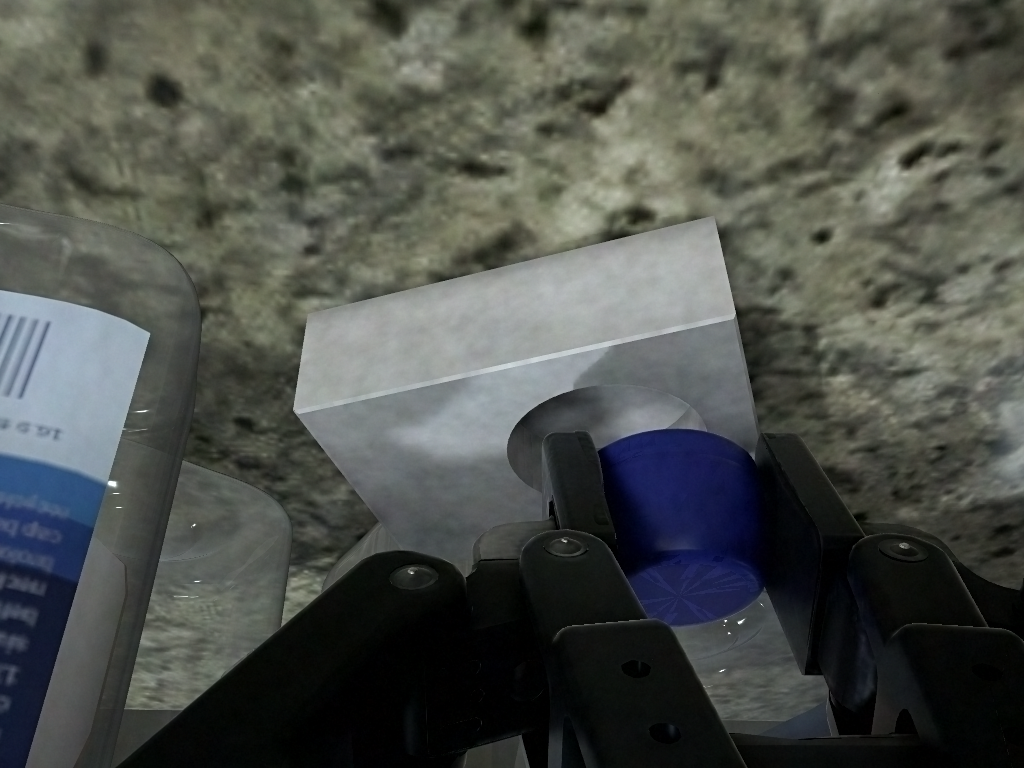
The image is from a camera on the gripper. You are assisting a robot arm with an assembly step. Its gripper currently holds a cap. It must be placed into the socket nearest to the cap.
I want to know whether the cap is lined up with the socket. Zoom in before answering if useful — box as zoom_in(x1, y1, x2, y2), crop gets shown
zoom_in(450, 160, 950, 660)
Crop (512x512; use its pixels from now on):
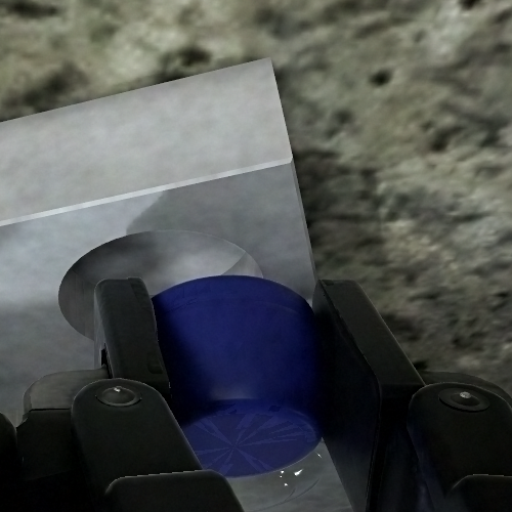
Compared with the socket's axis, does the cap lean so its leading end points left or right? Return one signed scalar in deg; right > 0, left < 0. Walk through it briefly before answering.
Leading end at x=220, y=322
20 mm back along its center line: x=232, y=433
If it were straight, that would be at x=235, y=430
The difference has a component of 2.8 px left
At about 6.58 px/mm, that's 2.8 / 6.58 = 0.4 mm
Its tail end leans asin(0.4 / 20) = 1° that way, so its leading end points right
So: 1
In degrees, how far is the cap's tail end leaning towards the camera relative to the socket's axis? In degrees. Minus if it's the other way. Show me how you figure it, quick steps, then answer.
If it were straight, the cap would be seen about 56° from end-on
It's seen about 58° from end-on
Its tail end leans 58 - 56 = 2° farther from the camera, so its leading end points closer to the camera
So: -2
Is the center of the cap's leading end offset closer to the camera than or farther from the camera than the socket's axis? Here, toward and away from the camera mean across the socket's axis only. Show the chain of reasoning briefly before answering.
Leading end at x=220, y=322, socket at x=160, y=295
Gap along the axis ≈ 11.1 mm
Pushed straight in, it lands at x=212, y=269
Its miss has a component of 20.2 px closer to the camera
Scale that way ≈ 3.41 px/mm
Offset = 20.2 / 3.41 = 5.9 mm
So: closer
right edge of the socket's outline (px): x=264, y=284
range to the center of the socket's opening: 18.5 cm
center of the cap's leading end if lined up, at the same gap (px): x=165, y=347
